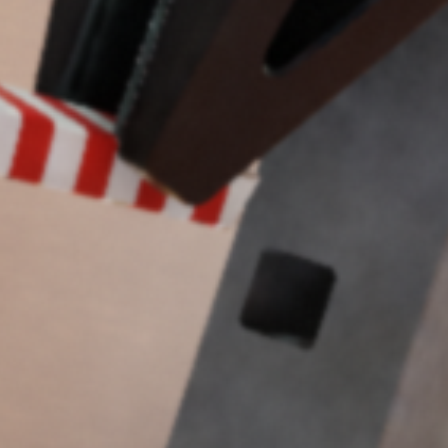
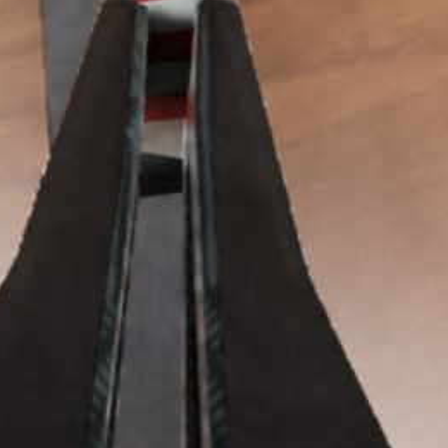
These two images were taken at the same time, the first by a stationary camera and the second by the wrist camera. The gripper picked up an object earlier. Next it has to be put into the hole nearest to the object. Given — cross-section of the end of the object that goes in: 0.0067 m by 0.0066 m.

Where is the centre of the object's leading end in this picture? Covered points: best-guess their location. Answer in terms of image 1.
[224, 187]
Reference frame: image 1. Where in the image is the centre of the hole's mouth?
[287, 298]
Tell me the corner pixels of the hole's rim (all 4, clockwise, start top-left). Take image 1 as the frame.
[263, 244], [338, 270], [311, 352], [237, 325]
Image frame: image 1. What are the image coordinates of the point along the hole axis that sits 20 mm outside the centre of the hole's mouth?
[213, 283]
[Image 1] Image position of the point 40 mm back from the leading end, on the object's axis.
[8, 131]
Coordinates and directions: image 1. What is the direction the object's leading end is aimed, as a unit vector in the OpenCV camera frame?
[0.44, 0.10, 0.89]
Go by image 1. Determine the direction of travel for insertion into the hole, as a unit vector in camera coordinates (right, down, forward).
[0.35, 0.08, 0.93]
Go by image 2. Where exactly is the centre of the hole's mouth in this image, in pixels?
[162, 165]
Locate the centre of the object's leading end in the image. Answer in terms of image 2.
[162, 133]
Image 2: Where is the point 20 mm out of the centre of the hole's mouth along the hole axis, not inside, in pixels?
[152, 85]
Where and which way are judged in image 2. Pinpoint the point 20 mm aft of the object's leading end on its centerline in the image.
[169, 32]
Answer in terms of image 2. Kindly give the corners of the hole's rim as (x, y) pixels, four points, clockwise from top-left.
[126, 141], [191, 133], [200, 190], [132, 198]
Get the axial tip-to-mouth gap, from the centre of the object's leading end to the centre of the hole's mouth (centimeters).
2.39 cm
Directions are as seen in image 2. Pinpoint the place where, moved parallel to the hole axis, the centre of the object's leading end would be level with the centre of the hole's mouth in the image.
[173, 226]
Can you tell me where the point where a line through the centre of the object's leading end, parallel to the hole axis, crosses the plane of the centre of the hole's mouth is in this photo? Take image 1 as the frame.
[312, 211]
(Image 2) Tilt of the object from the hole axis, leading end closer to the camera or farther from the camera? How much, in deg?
Closer, 1°
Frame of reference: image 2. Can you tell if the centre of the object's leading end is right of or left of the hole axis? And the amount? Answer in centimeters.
Right, 0.05 cm
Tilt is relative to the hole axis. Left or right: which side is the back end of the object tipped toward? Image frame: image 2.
Right
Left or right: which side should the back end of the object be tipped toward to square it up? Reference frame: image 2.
Left
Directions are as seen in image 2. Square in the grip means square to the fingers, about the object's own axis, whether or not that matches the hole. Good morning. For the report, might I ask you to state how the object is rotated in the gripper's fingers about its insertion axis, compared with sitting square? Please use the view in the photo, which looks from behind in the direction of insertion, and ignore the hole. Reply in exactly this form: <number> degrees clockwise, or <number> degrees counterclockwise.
8 degrees clockwise
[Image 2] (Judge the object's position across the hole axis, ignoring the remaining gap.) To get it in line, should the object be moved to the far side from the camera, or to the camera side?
To the far side from the camera, 9.7 mm.
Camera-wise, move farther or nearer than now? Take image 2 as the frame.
Farther
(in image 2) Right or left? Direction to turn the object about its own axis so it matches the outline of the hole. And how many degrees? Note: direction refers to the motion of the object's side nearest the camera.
Right, 16°
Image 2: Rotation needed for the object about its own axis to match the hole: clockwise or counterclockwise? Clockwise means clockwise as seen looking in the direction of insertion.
Counterclockwise
